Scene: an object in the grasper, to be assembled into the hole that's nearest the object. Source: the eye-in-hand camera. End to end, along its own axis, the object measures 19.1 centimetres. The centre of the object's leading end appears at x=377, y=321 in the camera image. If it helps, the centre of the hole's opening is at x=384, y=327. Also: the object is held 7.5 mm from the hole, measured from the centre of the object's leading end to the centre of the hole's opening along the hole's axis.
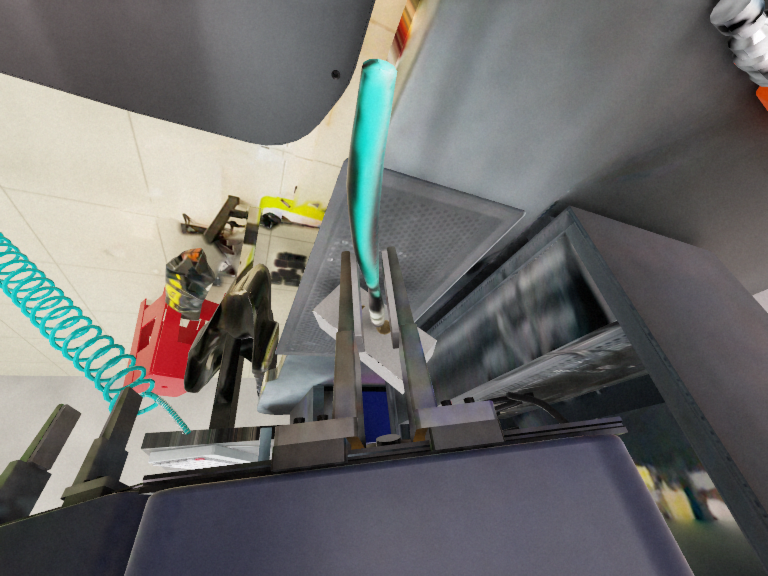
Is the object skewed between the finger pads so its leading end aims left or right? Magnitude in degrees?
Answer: 1 degree left
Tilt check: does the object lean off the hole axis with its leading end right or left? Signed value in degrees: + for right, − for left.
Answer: -1
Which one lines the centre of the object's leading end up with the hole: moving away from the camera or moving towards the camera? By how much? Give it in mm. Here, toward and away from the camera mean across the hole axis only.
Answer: 2.2 mm towards
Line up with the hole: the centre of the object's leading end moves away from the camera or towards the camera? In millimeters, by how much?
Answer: 2.2 mm towards
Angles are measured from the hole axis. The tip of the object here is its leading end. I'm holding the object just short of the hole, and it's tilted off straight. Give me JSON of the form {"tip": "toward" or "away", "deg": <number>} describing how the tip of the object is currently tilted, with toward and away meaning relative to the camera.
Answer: {"tip": "away", "deg": 8}
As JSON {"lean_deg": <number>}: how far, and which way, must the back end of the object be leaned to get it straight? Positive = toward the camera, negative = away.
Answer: {"lean_deg": -8}
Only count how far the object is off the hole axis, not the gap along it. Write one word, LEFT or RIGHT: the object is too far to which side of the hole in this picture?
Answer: LEFT
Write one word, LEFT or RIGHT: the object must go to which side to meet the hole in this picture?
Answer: RIGHT
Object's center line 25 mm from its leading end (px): x=377, y=310
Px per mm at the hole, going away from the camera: 1.1
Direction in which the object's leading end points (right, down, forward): [-0.01, 0.42, 0.91]
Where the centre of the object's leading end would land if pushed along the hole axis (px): x=378, y=325
